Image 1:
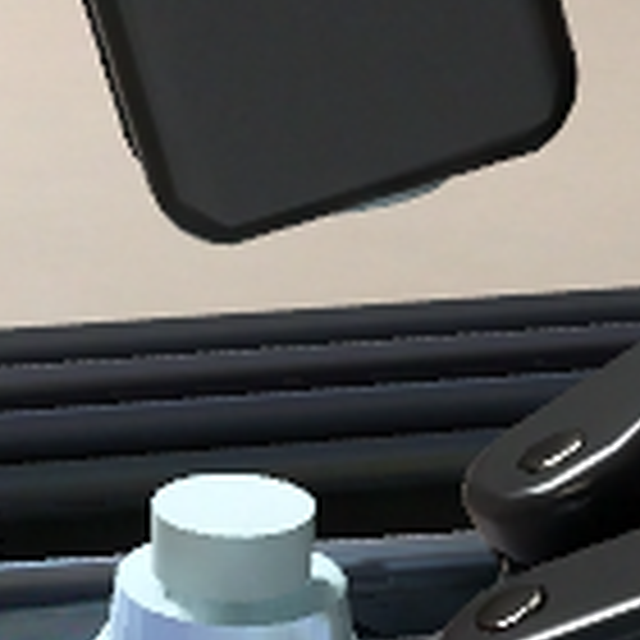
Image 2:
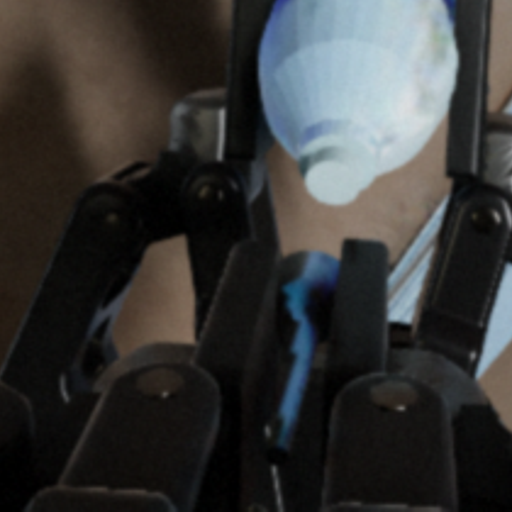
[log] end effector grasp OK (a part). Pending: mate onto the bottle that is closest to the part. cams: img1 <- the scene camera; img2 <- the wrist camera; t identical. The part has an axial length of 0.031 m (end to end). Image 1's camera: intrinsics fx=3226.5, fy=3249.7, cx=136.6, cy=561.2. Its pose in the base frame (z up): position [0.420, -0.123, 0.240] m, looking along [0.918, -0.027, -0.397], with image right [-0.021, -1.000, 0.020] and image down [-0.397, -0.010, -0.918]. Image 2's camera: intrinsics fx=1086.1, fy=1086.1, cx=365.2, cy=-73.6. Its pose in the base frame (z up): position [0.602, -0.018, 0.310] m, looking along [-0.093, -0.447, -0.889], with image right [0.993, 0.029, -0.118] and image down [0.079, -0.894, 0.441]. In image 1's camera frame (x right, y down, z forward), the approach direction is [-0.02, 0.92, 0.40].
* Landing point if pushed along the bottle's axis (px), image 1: (313, 508)
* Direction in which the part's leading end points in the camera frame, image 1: [0.11, 0.92, 0.37]
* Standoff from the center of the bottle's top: 18.5 mm
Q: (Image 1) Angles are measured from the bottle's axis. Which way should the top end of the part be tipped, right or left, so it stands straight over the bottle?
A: It should be tipped right.
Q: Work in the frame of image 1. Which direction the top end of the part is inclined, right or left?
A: It is inclined to the left.
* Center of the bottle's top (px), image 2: (332, 183)
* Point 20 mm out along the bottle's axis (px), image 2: (312, 273)
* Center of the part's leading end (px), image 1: (327, 181)
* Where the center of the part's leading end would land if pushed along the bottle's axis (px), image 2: (329, 204)
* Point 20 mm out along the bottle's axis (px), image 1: (245, 150)
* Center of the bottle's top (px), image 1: (233, 504)
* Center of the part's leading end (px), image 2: (311, 287)
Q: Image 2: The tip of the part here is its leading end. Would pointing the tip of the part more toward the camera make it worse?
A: No
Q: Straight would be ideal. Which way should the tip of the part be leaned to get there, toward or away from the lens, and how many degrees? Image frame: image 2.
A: Toward the lens, 8°
